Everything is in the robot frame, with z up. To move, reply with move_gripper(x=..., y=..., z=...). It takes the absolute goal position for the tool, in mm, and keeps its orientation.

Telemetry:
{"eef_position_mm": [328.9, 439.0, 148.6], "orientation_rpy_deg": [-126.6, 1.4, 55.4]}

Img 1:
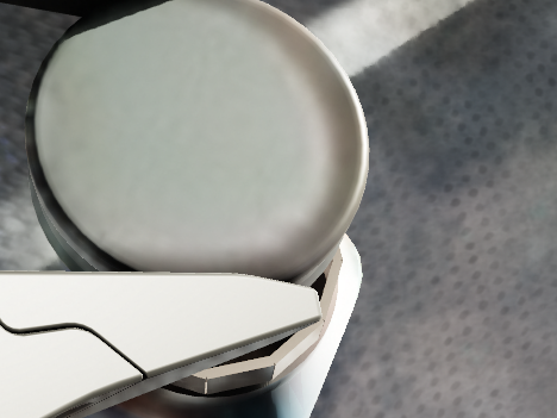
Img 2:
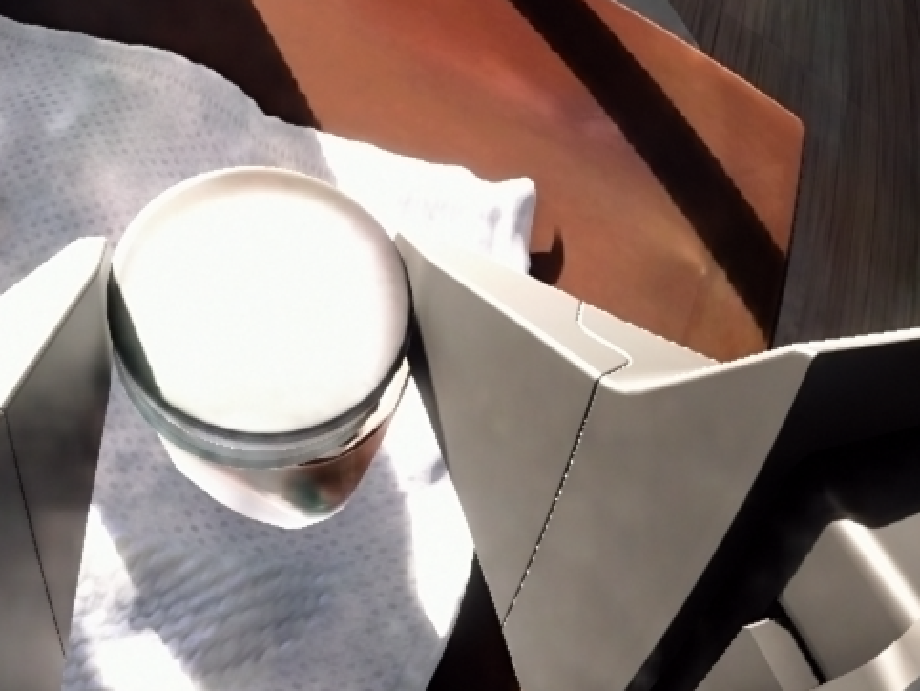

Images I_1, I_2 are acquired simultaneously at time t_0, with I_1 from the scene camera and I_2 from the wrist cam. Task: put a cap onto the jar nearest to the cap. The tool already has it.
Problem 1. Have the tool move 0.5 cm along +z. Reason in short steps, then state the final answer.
Now at [328.9, 439.0, 148.6]
Move by [0.0, 0.0, 5.0]
x: 328.9 + 0.0 = 328.9
y: 439.0 + 0.0 = 439.0
z: 148.6 + 5.0 = 153.6
=> move_gripper(x=328.9, y=439.0, z=153.6)
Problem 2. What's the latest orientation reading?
[-126.6, 1.4, 55.4]
